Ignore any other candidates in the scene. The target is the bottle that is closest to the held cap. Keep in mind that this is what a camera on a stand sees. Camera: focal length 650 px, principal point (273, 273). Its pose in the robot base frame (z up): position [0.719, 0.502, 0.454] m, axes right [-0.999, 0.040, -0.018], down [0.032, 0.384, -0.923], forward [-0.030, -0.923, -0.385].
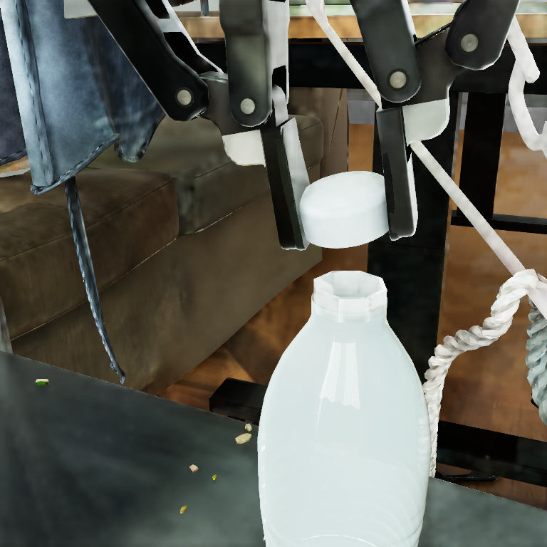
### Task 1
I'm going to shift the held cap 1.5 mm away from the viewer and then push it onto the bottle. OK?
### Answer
Not yet. Swing the held cap's top 11° to the right and 10° away from the viewer, pivoting on its lower end. Then make that move, and slide it straight on.

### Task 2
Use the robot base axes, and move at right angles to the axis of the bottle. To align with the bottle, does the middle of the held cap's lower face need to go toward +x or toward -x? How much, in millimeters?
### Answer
-x, 0.9 mm

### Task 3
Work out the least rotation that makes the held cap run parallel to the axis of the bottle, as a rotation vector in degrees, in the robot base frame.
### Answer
[8, -12, 0]

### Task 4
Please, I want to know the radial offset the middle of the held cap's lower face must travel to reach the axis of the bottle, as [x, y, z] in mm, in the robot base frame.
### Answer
[-0.9, -1.4, 0.0]

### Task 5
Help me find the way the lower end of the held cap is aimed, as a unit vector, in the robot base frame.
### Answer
[-0.21, -0.14, -0.97]
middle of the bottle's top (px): (349, 283)
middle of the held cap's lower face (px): (349, 224)
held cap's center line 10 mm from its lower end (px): (343, 195)
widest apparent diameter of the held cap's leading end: 95 px
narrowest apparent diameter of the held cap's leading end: 44 px
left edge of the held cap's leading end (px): (303, 230)
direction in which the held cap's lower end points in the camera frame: [0.22, 0.83, 0.51]
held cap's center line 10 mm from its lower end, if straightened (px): (350, 193)
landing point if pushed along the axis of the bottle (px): (347, 285)
